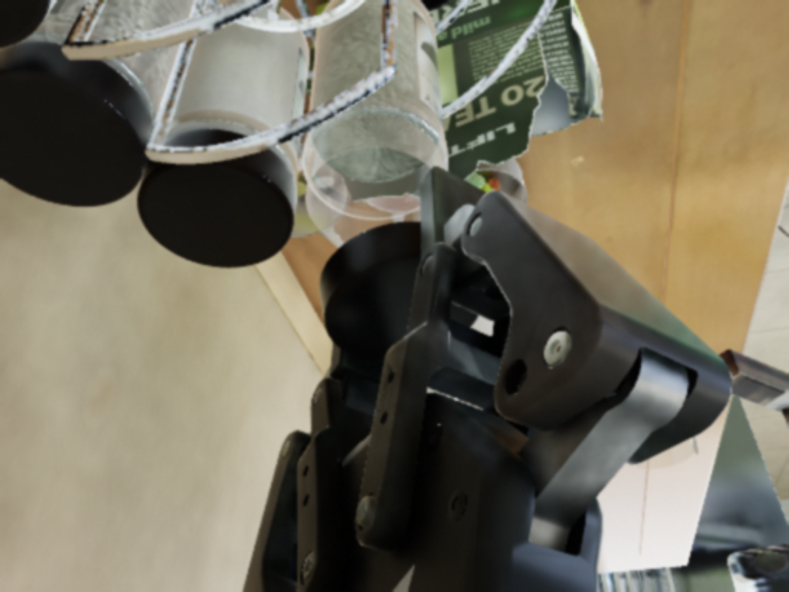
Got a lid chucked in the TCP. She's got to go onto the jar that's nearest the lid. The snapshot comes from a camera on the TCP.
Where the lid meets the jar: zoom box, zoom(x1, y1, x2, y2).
zoom(250, 0, 620, 370)
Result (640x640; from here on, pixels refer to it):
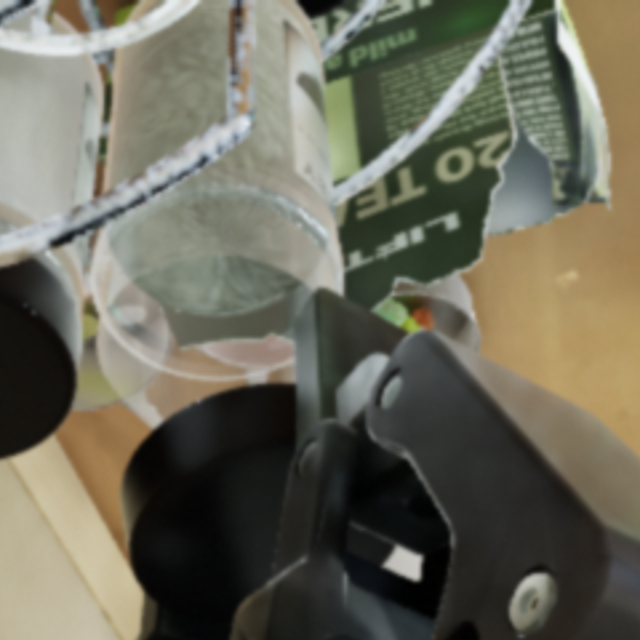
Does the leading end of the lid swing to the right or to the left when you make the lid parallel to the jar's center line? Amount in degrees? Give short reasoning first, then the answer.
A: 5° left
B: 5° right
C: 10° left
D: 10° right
Leading end at x=256, y=484
10 mm back along its center line: x=267, y=530
If it were straight, that would be at x=257, y=532
The difference has a component of 10.5 px to the right
At about 6.34 px/mm, that's 10.5 / 6.34 = 1.7 mm
Its rear end leans asin(1.7 / 10) = 10° that way, so its leading end points to the left
=> D
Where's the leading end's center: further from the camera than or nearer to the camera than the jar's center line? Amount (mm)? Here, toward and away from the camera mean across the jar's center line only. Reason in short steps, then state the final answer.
Leading end at x=256, y=484, jar at x=217, y=294
Gap along the axis ≈ 33.2 mm
Pushed straight on, it lands at x=252, y=344
Its miss has a component of 50.9 px further from the camera
Scale that way ≈ 4.28 px/mm
Offset = 50.9 / 4.28 = 11.9 mm
=> 11.9 mm further
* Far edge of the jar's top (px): x=220, y=384
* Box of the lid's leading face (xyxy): [119, 381, 388, 571]
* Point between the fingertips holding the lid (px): x=280, y=420
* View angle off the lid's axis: 48°
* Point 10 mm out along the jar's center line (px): x=217, y=333
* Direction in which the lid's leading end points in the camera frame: [-0.18, -0.74, 0.65]
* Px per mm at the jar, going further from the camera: 4.5
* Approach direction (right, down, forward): [-0.02, -0.78, 0.63]
